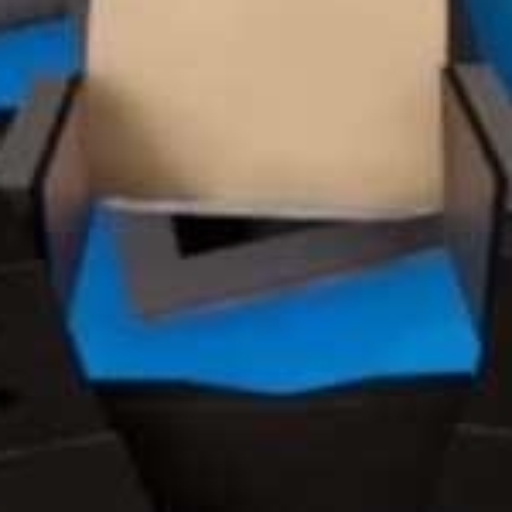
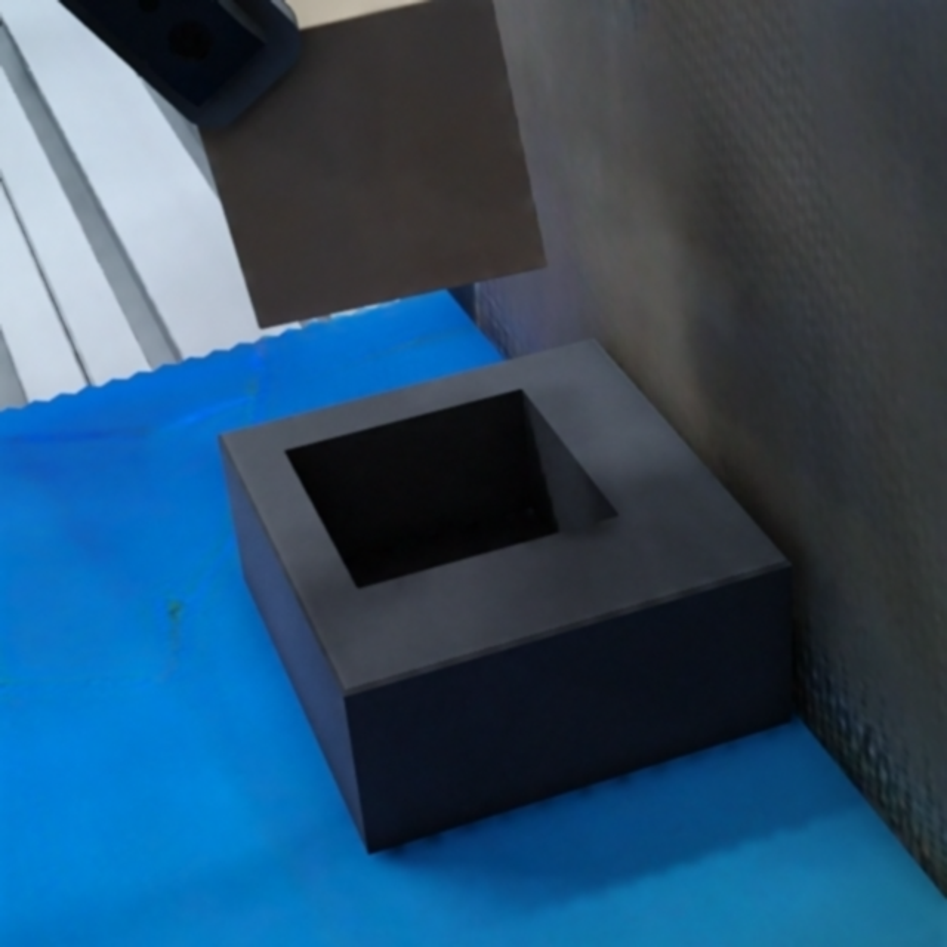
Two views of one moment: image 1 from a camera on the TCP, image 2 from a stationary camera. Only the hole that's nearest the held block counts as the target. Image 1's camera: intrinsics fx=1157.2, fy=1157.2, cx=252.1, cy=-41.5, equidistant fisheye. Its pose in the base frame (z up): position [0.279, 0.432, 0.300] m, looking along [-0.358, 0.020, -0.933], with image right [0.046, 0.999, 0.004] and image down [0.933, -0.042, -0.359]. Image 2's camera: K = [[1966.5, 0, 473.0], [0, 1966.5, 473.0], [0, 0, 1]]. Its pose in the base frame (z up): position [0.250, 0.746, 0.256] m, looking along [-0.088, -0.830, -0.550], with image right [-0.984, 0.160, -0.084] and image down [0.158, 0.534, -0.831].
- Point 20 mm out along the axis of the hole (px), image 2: (435, 391)
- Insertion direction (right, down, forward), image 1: [0.00, 0.36, 0.93]
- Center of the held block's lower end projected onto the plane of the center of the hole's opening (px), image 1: (262, 139)
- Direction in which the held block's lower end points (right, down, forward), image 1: [0.01, 0.25, 0.97]
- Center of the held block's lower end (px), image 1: (266, 77)
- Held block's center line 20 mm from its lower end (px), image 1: (267, 59)
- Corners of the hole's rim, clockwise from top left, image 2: (283, 450), (521, 388), (619, 515), (357, 589)
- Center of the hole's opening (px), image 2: (445, 481)
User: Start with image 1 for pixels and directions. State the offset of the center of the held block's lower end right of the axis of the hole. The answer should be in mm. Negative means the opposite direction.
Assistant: -0.5
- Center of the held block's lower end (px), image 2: (396, 234)
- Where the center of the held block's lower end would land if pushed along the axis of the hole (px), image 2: (426, 482)
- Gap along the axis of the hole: 52.2 mm
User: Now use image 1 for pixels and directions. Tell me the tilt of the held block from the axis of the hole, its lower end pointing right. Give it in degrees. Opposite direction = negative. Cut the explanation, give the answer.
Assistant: 1
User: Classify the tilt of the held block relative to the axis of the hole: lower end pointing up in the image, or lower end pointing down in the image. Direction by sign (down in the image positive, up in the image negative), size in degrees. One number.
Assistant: -7
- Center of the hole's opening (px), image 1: (265, 123)
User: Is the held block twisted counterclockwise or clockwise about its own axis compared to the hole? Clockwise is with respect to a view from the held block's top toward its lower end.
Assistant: Clockwise
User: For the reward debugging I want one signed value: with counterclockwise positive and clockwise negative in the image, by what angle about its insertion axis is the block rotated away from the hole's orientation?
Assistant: -15°
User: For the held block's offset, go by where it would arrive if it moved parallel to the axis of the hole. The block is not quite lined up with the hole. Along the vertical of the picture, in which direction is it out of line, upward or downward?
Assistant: Downward
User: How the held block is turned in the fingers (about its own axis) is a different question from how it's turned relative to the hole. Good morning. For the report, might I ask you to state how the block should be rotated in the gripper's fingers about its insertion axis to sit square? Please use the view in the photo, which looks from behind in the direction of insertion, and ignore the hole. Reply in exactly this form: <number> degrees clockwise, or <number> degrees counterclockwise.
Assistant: 3 degrees counterclockwise
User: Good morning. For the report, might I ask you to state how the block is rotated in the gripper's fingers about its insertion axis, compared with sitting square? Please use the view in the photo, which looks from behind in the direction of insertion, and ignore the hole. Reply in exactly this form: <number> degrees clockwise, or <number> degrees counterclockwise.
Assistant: 3 degrees clockwise
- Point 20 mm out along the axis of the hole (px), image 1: (266, 102)
